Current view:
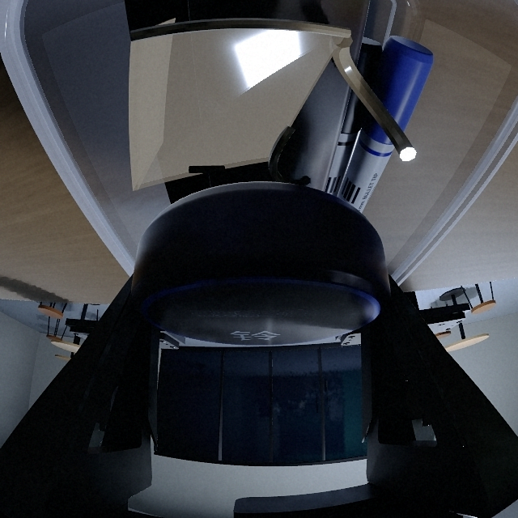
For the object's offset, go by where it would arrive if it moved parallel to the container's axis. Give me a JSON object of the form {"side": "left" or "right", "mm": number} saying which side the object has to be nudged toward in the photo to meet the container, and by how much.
{"side": "right", "mm": 5}
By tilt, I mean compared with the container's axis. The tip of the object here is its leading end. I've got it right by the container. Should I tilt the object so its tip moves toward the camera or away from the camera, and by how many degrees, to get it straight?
Tip away from the camera, 3.9°
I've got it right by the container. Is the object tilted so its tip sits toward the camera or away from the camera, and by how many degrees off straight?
Tip toward the camera, 3.9°
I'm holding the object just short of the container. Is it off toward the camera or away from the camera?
It's off toward the camera.
